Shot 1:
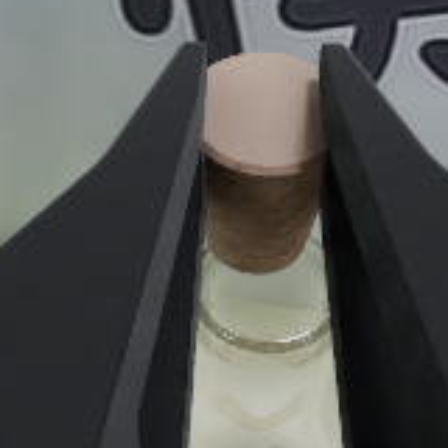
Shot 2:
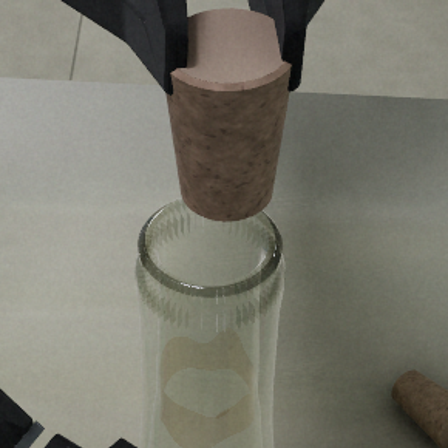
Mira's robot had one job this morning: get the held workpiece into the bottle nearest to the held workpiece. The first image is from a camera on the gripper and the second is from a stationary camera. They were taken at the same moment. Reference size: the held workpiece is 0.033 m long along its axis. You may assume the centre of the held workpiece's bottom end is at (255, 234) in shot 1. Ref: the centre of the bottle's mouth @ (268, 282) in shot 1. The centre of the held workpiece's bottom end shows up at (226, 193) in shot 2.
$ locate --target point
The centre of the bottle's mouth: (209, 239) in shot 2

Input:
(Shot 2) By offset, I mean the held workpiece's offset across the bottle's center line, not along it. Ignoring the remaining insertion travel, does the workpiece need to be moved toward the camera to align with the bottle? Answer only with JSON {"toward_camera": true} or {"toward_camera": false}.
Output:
{"toward_camera": false}

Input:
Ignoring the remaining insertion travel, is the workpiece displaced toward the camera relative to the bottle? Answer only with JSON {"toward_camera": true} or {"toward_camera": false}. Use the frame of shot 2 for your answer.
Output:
{"toward_camera": true}
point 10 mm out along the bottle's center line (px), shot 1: (271, 254)
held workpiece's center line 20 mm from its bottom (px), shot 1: (262, 164)
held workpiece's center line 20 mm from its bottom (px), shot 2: (227, 107)
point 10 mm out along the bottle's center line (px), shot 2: (210, 201)
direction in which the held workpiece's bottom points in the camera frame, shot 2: [0.07, 0.72, 0.69]
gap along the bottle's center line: 13.6 mm
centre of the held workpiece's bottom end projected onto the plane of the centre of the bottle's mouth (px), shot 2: (224, 245)
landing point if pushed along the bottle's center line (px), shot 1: (253, 274)

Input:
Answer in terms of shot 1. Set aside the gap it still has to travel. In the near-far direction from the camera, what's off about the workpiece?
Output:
It's too far from the camera.

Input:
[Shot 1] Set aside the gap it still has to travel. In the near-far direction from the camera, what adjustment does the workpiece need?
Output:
Move it nearer the camera.
